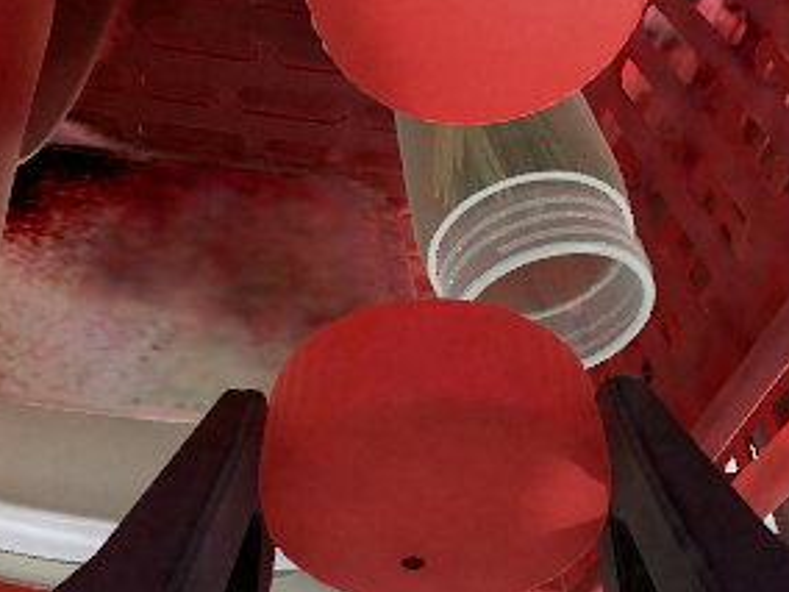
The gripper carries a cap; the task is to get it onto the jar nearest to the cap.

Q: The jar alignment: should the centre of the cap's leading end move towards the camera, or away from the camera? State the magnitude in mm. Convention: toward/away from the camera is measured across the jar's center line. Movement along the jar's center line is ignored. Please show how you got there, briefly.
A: Leading end at (433, 425), jar at (554, 321)
Gap along the axis ≈ 23.0 mm
Pushed straight on, it lands at (412, 298)
Its miss has a component of 55.0 px towards the camera
Scale that way ≈ 4.02 px/mm
Offset = 55.0 / 4.02 = 13.7 mm
So: 13.7 mm away
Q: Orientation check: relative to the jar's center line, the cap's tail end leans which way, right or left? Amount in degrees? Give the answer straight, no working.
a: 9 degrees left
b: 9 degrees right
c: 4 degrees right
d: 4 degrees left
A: d
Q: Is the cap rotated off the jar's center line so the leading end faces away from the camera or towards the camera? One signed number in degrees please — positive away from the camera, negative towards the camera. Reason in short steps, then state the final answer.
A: Leading end at (433, 425)
10 mm back along its center line: (434, 481)
If it were straight, that would be at (444, 490)
The difference has a component of 8.9 px towards the camera
At about 3.79 px/mm, that's 8.9 / 3.79 = 2.3 mm
Its tail end leans asin(2.3 / 10) = 13° that way, so its leading end points away from the camera
So: 13
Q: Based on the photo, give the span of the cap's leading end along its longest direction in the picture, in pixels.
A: 328
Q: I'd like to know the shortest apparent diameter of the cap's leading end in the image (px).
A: 226
